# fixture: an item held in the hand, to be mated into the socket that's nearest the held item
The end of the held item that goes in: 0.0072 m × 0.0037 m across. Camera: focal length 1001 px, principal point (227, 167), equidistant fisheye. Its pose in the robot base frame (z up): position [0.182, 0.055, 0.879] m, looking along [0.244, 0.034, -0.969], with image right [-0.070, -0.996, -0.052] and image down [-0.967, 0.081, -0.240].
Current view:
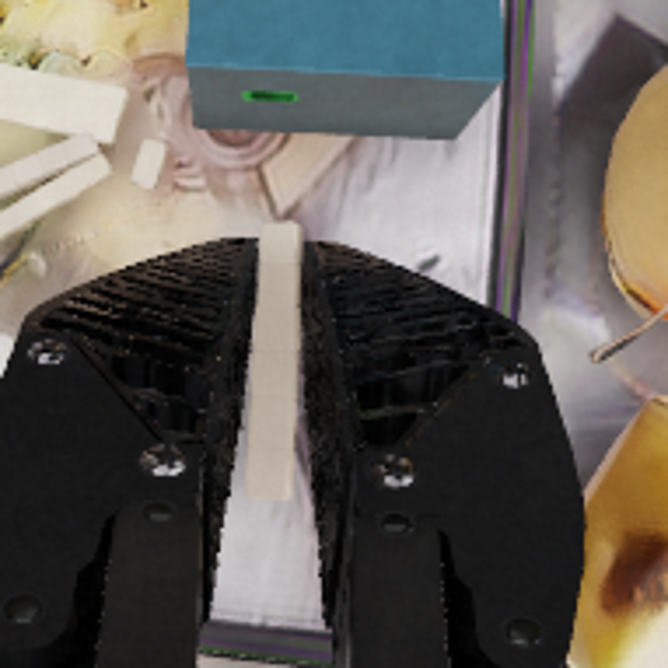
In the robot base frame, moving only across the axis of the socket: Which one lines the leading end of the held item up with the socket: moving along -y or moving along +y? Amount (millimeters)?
+y, 2.8 mm

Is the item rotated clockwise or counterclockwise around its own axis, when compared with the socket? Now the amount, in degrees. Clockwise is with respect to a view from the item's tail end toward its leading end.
Hard to tell from this view: somewhere between 1 deg counterclockwise and 39 deg counterclockwise. I'd look again from closer, or from another side.

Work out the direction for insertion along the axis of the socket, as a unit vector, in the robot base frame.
[0.99, -0.12, 0.00]

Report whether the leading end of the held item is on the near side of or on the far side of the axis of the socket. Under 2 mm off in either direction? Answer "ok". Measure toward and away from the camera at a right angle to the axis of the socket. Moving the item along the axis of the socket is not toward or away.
ok

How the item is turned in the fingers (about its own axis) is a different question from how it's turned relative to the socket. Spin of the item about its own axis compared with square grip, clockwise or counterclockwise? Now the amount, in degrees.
Hard to tell from this view: somewhere between 12 deg clockwise and 26 deg counterclockwise. I'd look again from closer, or from another side.

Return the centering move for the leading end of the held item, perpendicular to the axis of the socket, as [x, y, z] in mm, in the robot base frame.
[0.3, 2.8, -0.3]

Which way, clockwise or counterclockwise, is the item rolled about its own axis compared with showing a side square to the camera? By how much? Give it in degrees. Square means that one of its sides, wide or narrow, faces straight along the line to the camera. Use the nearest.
Can't tell exactly from this view: probably between 1 deg counterclockwise and 40 deg counterclockwise. I'd look again from closer, or from another side.
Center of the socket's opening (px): (270, 96)
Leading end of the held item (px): (282, 223)
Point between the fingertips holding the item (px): (280, 262)
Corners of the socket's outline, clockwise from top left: (248, 91), (293, 93), (292, 101), (247, 99)
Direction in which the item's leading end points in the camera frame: [0.06, -0.97, 0.25]
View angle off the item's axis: 79 deg
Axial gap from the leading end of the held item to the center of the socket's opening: 22.5 mm
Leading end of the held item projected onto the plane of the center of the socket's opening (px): (286, 96)
